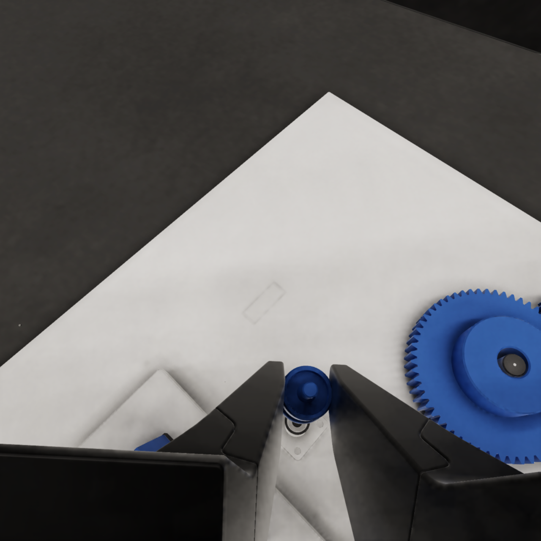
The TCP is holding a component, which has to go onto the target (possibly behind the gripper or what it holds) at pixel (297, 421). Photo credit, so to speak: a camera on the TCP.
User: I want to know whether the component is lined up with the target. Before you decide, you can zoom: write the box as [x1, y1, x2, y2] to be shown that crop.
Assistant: [260, 350, 360, 450]
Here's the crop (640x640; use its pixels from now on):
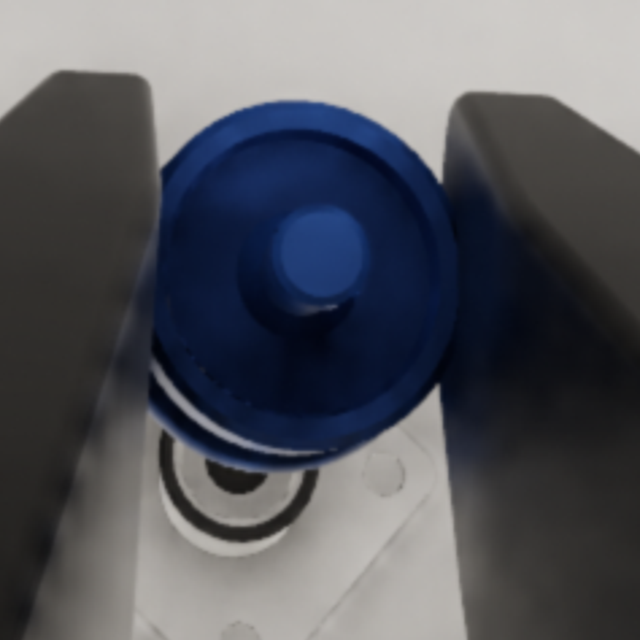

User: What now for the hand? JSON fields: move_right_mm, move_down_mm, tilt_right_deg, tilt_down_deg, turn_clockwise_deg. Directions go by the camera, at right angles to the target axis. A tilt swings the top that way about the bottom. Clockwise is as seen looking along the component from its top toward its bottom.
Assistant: {"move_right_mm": -0.6, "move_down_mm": 4.3, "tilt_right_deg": -3, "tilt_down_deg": -4, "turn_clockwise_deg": 0}

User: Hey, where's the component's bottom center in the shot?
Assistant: (267, 300)

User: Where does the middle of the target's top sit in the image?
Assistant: (239, 455)

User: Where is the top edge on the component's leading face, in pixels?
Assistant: (263, 133)

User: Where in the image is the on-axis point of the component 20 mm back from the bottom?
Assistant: (315, 258)

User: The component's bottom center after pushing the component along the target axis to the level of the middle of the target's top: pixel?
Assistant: (248, 368)

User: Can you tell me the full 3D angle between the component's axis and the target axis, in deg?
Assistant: 5°
